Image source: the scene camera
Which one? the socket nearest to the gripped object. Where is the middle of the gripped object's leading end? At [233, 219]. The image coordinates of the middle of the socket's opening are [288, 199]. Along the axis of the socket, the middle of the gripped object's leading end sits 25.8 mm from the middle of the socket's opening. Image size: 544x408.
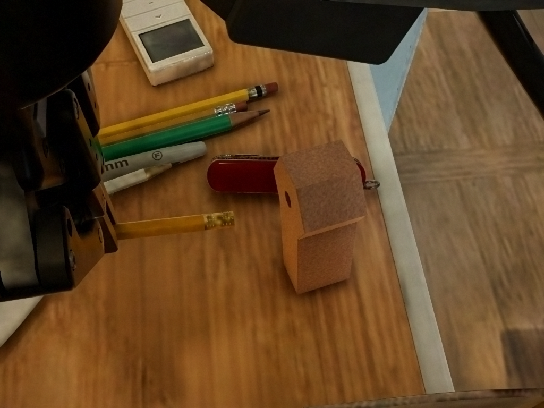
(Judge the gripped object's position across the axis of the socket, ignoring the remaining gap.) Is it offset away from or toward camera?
Away

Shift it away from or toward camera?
Toward

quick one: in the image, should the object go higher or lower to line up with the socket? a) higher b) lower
a

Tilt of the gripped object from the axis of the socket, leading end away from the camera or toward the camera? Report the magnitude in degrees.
Toward, 2.9°
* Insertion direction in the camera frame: [0.94, -0.27, 0.18]
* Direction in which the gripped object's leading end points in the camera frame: [0.99, -0.11, 0.13]
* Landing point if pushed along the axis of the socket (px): [287, 203]
